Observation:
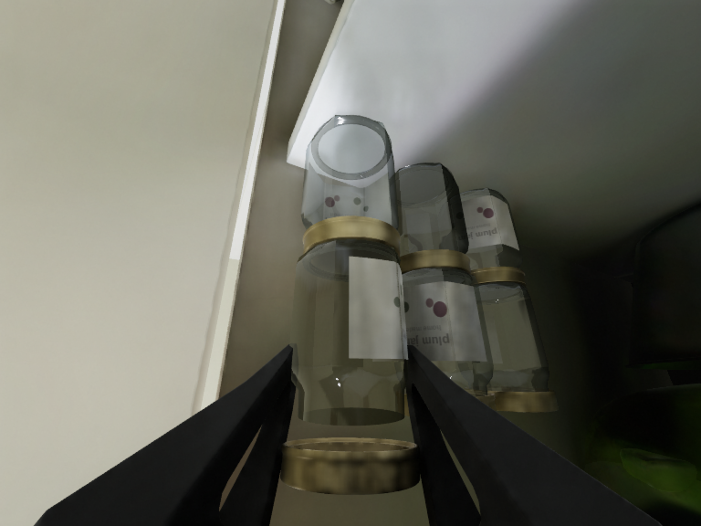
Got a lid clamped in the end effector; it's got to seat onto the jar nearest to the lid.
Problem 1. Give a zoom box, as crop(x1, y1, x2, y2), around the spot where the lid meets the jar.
crop(230, 286, 470, 526)
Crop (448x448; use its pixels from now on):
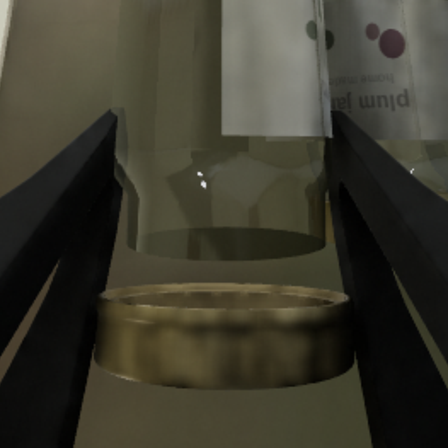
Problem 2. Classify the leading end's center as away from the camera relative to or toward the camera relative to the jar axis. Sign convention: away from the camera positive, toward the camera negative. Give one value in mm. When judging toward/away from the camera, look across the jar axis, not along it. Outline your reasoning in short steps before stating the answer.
Leading end at (224, 293), jar at (226, 241)
Gap along the axis ≈ 7.8 mm
Pushed straight on, it lands at (224, 246)
Its miss has a component of 5.3 px toward the camera
Scale that way ≈ 0.86 px/mm
Offset = 5.3 / 0.86 = 6.2 mm
Answer: -6.2
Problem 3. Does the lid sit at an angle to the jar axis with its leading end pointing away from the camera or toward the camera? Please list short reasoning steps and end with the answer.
Leading end at (224, 293)
10 mm back along its center line: (224, 360)
If it were straight, that would be at (224, 357)
The difference has a component of 3.0 px toward the camera
At about 2.16 px/mm, that's 3.0 / 2.16 = 1.4 mm
Its back end leans asin(1.4 / 10) = 8° that way, so its leading end points away from the camera
Answer: away
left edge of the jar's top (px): (127, 240)
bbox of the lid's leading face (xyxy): [96, 282, 353, 309]
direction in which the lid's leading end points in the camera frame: [0.01, -0.87, 0.50]
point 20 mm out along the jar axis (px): (226, 359)
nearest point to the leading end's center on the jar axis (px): (226, 285)
